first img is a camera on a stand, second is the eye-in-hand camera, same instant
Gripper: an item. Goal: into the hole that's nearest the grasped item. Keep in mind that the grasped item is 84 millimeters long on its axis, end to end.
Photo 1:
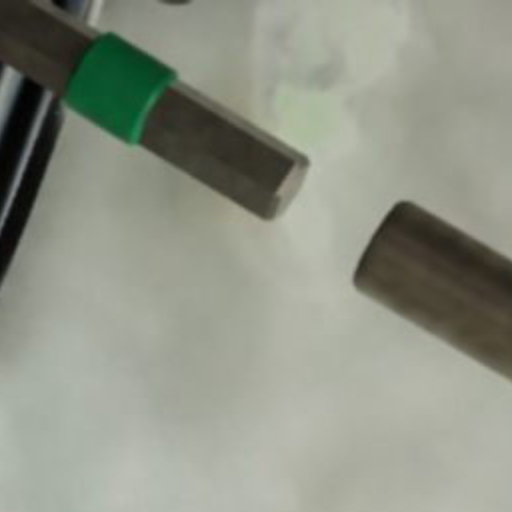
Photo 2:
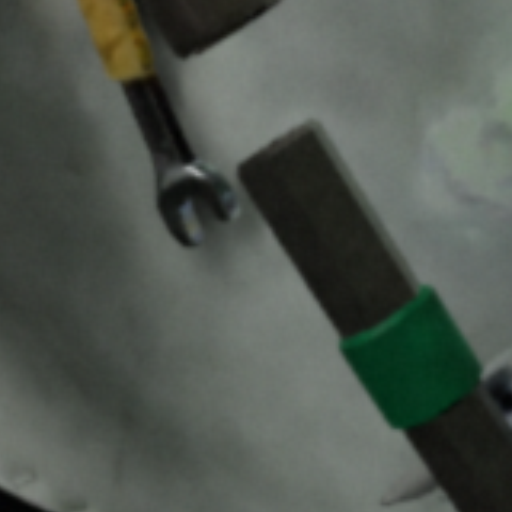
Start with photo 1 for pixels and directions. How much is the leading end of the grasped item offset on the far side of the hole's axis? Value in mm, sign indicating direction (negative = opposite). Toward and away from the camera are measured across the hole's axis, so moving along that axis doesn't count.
-6
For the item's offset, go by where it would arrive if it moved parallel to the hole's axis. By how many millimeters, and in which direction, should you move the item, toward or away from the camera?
6 mm away from the camera
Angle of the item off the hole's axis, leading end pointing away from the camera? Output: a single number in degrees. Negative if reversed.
0
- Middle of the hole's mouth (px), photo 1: (377, 242)
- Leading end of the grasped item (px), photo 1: (291, 192)
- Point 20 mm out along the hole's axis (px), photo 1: (232, 158)
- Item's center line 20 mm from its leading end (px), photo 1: (146, 104)
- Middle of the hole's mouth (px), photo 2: (237, 26)
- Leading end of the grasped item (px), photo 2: (274, 141)
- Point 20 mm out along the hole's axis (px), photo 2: (350, 204)
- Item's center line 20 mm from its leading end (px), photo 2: (390, 325)
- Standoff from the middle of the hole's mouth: 11 mm
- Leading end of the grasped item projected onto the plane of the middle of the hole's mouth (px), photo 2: (209, 40)
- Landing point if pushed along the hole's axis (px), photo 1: (371, 238)
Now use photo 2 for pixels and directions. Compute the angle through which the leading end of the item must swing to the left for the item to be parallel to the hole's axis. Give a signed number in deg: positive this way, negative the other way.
+1
